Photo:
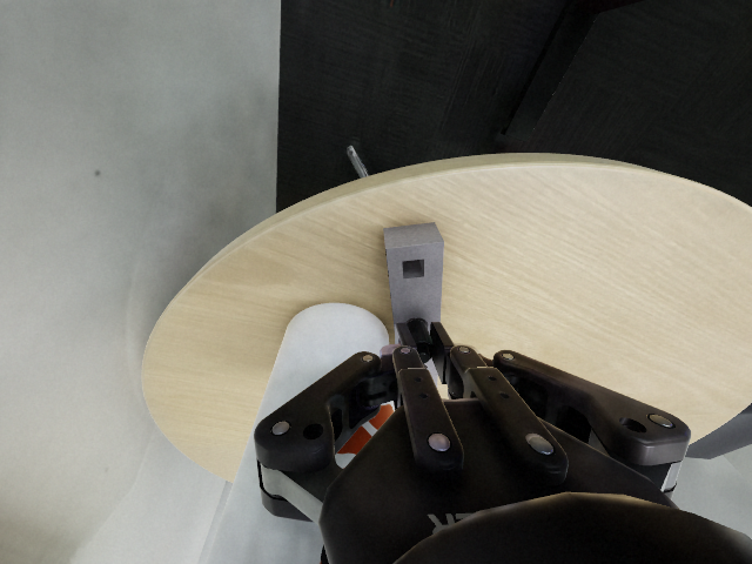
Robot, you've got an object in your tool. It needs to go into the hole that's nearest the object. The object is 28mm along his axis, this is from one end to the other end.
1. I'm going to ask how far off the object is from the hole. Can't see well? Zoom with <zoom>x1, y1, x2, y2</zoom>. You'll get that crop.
<zoom>340, 280, 460, 400</zoom>
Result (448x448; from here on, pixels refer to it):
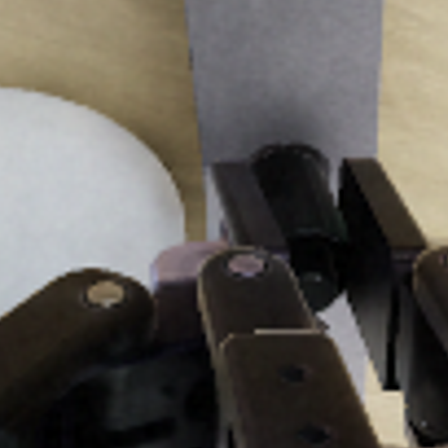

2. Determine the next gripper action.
Swing the object's back end 7° away from the camera, pivoting on its leading end. Shift the object 4 mm away from the camera. Then guide it straight in.
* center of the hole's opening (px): [283, 176]
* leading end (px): [282, 182]
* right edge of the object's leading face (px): [324, 175]
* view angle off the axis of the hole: 48°
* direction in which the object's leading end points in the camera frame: [-0.02, -0.50, 0.87]
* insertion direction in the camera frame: [-0.02, -0.60, 0.80]
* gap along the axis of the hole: 5 mm
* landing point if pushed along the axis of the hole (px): [278, 162]
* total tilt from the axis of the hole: 7°
